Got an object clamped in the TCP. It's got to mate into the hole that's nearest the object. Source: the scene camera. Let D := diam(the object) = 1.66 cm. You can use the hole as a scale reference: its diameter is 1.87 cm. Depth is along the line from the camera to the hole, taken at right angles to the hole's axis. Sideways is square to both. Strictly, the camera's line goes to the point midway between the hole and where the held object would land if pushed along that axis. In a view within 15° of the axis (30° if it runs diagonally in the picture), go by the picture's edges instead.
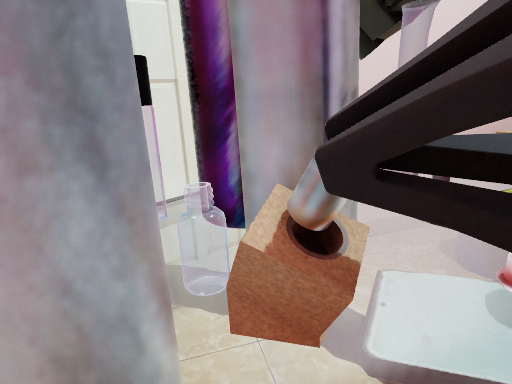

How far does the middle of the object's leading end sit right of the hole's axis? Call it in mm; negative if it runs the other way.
-5.8
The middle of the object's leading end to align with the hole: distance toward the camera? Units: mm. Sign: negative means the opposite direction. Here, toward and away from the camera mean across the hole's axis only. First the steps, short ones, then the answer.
Leading end at (308, 212), hole at (317, 231)
Gap along the axis ≈ 3.2 mm
Pushed straight in, it lands at (305, 217)
Its miss has a component of 6.7 px away from the camera
Scale that way ≈ 2.0 px/mm
Offset = 6.7 / 2.0 = 3.4 mm
=> 3.4
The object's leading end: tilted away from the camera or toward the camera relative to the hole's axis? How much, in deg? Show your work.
If it were straight, the object would be seen about 47° from end-on
It's seen about 53° from end-on
Its rear end leans 53 - 47 = 6° away from the camera, so its leading end points toward the camera
=> Toward, 6°
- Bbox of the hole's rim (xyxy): [291, 211, 343, 254]
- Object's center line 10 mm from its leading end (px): (321, 192)
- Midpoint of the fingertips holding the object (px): (325, 155)
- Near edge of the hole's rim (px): (308, 250)
